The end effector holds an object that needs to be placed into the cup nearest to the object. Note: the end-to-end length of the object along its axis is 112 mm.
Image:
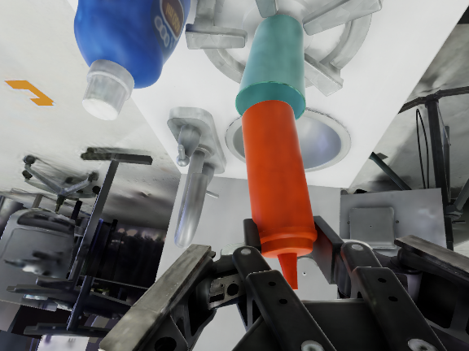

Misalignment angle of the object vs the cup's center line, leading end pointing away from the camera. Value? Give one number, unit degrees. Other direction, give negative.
3
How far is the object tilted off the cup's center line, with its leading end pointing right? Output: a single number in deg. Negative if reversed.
-13
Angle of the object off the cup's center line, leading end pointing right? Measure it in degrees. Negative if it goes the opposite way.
-13
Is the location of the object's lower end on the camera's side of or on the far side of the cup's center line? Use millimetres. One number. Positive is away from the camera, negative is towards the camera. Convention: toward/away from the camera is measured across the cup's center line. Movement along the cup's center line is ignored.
-2.9
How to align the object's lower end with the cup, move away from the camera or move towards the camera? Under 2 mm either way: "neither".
Away
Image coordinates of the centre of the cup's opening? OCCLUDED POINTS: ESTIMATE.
(269, 106)
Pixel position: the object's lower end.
(267, 117)
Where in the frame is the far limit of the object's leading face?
(265, 132)
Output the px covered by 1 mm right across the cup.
1.4
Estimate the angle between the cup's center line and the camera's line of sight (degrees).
52°
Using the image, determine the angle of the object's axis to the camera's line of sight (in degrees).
52°
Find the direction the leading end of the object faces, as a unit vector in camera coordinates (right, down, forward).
[-0.04, -0.92, 0.40]
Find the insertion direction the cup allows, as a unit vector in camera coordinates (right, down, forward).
[0.18, -0.93, 0.33]
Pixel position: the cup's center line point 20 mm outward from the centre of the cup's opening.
(266, 130)
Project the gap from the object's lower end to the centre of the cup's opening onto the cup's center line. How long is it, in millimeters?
11.0 mm
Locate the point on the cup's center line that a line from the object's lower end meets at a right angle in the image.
(267, 119)
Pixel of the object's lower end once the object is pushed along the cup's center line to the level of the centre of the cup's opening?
(268, 103)
